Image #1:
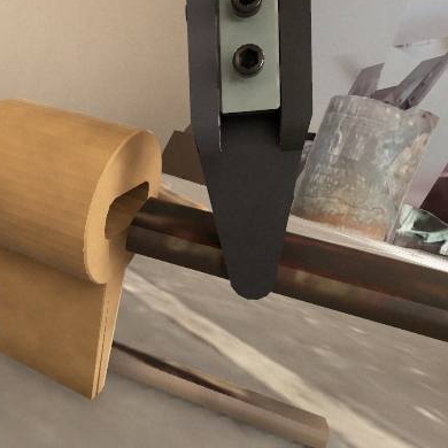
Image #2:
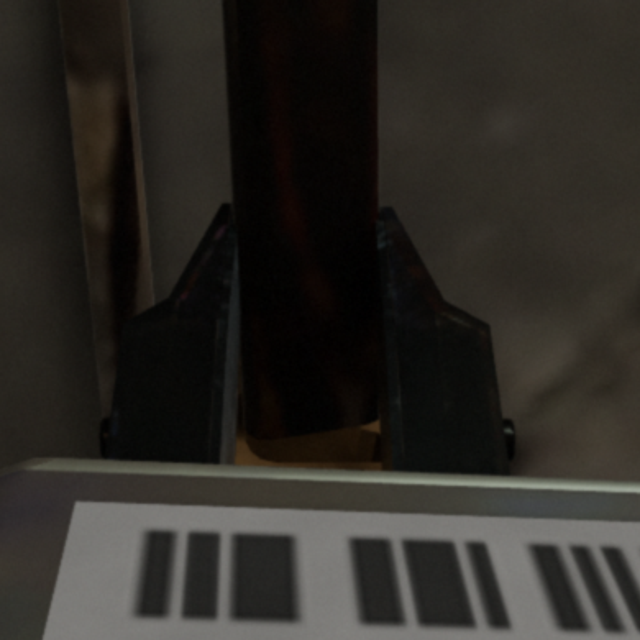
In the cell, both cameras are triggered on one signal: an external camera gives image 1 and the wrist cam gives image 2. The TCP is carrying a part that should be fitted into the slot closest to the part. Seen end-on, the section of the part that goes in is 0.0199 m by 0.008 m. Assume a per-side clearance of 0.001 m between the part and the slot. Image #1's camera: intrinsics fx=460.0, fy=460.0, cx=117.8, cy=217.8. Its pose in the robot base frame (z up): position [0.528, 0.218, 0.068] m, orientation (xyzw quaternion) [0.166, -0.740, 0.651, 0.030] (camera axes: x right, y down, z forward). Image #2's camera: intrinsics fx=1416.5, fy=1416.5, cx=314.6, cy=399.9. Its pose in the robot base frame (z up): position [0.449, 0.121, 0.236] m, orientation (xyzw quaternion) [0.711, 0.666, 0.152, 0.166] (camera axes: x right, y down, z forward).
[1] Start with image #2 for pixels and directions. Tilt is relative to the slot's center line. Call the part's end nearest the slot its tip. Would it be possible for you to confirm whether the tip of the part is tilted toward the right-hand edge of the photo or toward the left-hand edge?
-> It is tilted toward the right-hand edge.
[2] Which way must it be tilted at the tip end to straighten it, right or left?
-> left
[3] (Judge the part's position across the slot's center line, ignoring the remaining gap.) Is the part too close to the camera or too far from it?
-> Too far
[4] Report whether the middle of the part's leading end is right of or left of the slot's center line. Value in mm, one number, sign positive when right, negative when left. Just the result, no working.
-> -1.8
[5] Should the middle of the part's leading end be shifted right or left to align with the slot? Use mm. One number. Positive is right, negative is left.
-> 1.8
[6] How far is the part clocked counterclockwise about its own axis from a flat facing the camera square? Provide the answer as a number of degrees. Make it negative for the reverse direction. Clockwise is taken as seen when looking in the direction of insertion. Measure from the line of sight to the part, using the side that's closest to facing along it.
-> 16
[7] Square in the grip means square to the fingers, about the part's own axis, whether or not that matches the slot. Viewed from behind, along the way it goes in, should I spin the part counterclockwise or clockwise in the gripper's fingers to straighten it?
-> clockwise
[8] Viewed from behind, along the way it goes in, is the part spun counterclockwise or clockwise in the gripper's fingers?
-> counterclockwise
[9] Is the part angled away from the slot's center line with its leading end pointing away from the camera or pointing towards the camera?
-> away
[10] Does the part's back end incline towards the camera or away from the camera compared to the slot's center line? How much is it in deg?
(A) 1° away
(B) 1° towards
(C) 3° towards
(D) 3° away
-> C
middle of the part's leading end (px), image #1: x=138, y=221
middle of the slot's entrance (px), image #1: x=128, y=209
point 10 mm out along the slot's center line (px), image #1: x=168, y=222
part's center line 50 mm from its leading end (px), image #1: x=367, y=283
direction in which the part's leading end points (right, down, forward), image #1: [-0.94, -0.25, 0.22]
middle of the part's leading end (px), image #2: x=312, y=420
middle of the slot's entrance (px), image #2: x=320, y=445
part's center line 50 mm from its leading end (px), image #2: x=303, y=79
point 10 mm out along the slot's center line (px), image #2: x=331, y=383
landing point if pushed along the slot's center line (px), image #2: x=309, y=436
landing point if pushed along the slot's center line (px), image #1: x=128, y=218
